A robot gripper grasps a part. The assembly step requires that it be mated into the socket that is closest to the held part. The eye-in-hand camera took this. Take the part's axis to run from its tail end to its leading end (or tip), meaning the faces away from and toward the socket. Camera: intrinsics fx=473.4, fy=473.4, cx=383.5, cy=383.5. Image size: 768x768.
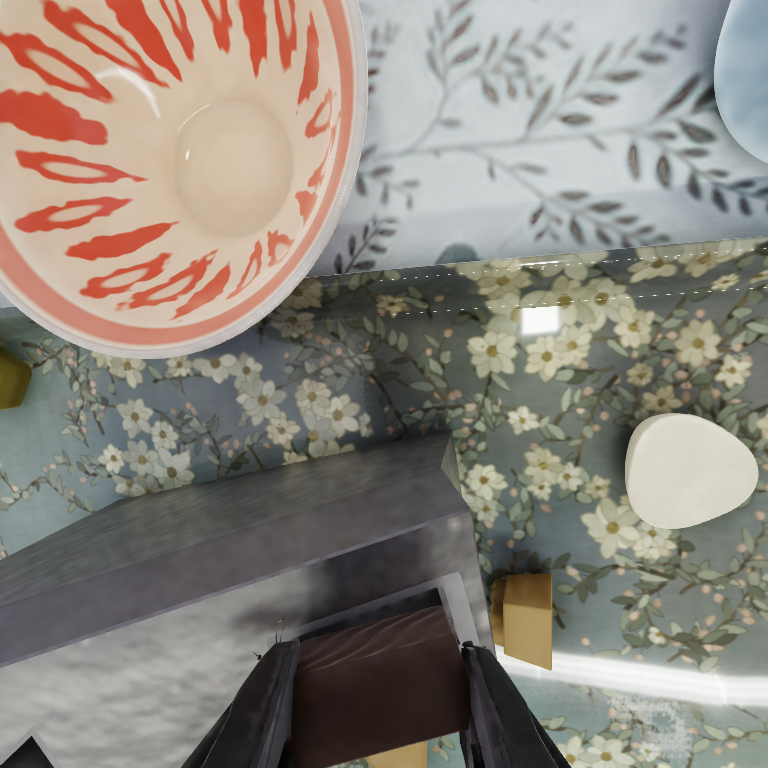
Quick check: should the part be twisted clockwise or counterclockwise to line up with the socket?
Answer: counterclockwise
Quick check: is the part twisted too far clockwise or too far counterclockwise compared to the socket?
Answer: clockwise
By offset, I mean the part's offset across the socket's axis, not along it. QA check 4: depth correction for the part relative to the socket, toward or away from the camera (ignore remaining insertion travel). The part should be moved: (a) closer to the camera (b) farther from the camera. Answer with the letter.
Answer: b
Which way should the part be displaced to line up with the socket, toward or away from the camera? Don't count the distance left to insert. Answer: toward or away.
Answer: away
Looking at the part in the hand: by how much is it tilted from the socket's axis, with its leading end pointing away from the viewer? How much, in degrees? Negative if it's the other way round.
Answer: 29
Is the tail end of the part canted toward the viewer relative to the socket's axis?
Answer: Yes
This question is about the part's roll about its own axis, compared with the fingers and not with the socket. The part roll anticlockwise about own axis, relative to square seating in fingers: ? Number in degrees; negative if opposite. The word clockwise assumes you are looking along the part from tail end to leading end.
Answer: 16
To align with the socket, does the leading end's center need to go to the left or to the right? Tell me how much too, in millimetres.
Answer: 0.0 mm
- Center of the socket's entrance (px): (376, 643)
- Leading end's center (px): (380, 655)
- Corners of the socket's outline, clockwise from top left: (284, 640), (447, 583), (460, 644), (308, 701)
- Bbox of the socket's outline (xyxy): [284, 583, 460, 701]
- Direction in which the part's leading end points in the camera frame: [0.00, 0.16, 0.99]
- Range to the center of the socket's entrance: 12.5 cm
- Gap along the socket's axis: 5.2 mm
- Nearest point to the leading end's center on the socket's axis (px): (381, 661)
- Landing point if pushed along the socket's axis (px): (375, 636)
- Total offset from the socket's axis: 1.9 mm
